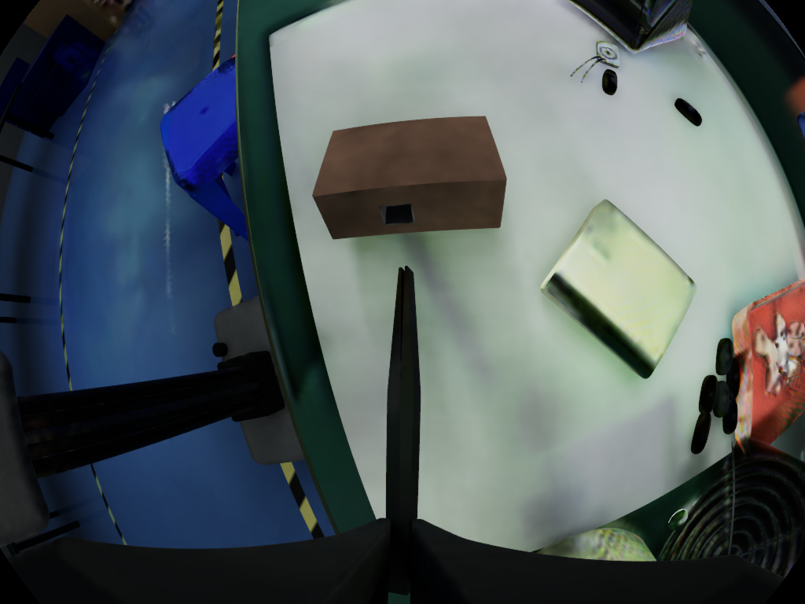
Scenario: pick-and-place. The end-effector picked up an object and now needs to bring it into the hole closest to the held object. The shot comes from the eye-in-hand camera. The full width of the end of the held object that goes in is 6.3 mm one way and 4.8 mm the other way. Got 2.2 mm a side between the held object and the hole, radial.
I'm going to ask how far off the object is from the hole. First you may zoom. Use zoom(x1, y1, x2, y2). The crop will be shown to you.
zoom(310, 120, 560, 370)
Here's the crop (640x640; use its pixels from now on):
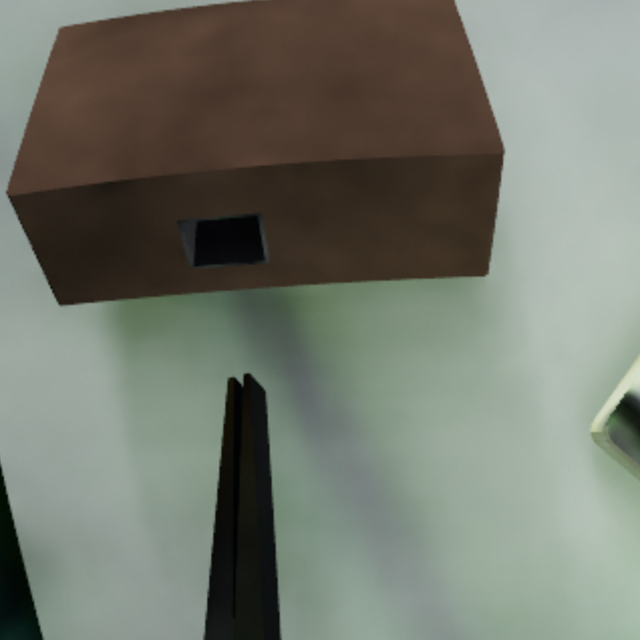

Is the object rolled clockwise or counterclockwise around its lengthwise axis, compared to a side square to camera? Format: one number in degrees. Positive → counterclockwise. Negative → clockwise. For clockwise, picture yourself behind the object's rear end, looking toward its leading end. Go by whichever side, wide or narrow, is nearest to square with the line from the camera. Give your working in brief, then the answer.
Across its leading end, its midline runs from [235, 386] to [258, 382]
Square to the camera, that would run from [234, 384] to [259, 384]
So it's rolled about 25° counterclockwise
Final answer: 25

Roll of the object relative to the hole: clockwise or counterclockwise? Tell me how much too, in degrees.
17 degrees counterclockwise

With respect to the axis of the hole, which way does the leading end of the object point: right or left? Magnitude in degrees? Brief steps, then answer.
Leading end at [247, 384]
20 mm back along its center line: [244, 545]
If it were straight, that would be at [244, 539]
The difference has a component of 0.4 px right
At about 9.27 px/mm, that's 0.4 / 9.27 = 0.0 mm
Its rear end leans asin(0.0 / 20) = 0° that way
Final answer: 0 degrees

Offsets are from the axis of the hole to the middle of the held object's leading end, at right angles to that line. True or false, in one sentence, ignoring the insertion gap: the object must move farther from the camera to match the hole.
True, it must move farther from the camera.

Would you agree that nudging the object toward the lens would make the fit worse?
Yes

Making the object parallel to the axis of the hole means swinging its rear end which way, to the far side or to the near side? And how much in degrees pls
5 degrees to the near side

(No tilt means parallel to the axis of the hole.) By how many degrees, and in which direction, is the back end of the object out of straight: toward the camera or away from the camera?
5°, away from the camera
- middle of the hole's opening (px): [224, 241]
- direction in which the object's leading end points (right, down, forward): [0.02, -0.91, 0.41]
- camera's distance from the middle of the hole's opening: 11.9 cm
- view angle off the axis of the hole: 45 degrees
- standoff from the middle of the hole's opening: 27.2 mm
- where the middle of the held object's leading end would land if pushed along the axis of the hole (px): [249, 223]
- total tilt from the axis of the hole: 5 degrees
